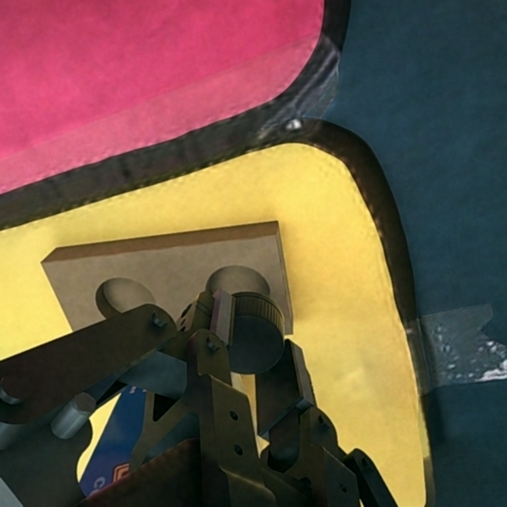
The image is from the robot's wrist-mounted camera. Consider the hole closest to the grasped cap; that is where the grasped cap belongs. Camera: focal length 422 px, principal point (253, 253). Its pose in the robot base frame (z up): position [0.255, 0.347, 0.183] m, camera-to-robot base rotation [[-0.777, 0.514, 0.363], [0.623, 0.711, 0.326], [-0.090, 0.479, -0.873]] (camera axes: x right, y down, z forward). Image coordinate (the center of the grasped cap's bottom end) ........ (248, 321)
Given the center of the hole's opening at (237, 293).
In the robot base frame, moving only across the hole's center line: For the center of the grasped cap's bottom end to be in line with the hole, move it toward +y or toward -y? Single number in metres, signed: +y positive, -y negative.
-0.0008
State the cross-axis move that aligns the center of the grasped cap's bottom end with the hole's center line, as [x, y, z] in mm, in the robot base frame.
[10.0, -0.8, 0.0]
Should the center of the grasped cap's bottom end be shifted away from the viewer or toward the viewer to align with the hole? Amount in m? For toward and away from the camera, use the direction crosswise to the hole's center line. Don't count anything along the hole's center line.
0.0070 m away
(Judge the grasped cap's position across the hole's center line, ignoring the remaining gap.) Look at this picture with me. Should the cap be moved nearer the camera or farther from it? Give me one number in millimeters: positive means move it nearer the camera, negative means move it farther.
-7.0 mm
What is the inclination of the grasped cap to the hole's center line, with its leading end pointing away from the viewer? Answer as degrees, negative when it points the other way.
+3.0
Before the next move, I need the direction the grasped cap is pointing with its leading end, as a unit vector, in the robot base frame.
[0.06, 0.01, -1.00]
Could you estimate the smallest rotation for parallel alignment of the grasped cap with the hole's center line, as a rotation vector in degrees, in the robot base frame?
[-1, 3, 0]
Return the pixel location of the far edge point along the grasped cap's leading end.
(242, 348)
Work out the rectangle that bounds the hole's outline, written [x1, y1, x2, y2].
[205, 265, 270, 319]
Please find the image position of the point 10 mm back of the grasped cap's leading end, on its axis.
(247, 335)
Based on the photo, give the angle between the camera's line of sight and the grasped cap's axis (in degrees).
35.4
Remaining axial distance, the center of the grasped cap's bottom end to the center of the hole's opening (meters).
0.0287 m
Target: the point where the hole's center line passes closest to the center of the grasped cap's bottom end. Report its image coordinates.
(229, 330)
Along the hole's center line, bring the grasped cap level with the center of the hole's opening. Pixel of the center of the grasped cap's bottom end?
(254, 284)
